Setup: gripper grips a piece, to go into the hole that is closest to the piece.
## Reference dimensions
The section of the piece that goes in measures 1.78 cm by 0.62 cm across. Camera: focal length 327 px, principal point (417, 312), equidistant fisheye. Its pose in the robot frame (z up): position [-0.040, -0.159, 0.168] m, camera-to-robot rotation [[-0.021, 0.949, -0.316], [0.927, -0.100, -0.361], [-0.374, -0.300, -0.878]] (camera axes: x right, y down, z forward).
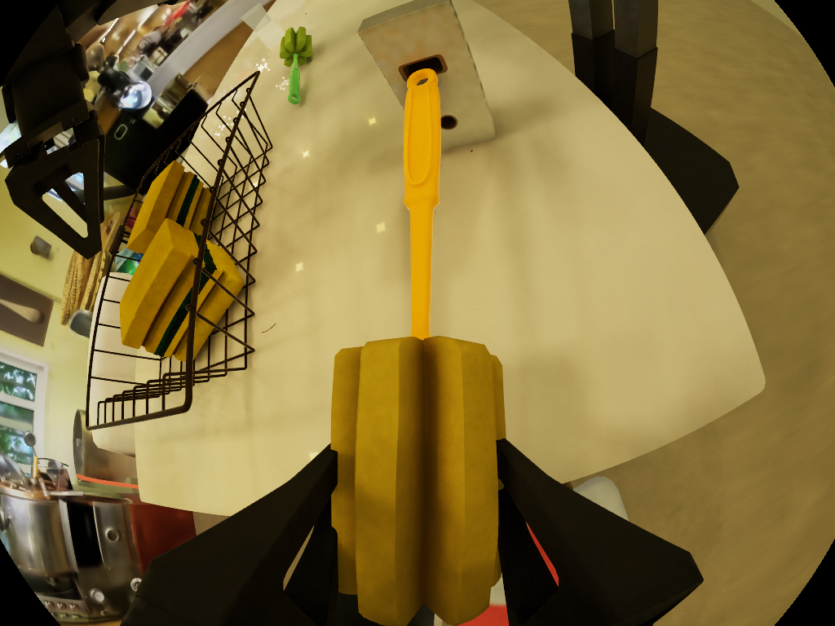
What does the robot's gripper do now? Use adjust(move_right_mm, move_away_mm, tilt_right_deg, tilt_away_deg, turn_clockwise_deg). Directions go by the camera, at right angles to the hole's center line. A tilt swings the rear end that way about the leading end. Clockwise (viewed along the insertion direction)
adjust(0.3, -2.0, 0, 0, 0)

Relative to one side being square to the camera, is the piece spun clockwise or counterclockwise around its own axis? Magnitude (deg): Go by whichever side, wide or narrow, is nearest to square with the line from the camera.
Counterclockwise, 22°

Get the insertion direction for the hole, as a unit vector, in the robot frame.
[-1.00, 0.00, 0.00]

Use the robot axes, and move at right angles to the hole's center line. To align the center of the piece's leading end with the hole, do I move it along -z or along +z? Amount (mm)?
+z, 1.8 mm

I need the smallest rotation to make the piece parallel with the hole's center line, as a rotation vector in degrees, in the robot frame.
[0, 0, 0]
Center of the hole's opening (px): (422, 68)
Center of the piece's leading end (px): (422, 72)
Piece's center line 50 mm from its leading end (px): (422, 119)
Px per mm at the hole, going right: 1.7
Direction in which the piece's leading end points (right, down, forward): [0.01, -0.95, 0.31]
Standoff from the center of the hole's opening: 1.4 mm
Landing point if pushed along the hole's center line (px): (422, 71)
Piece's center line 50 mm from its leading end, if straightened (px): (421, 119)
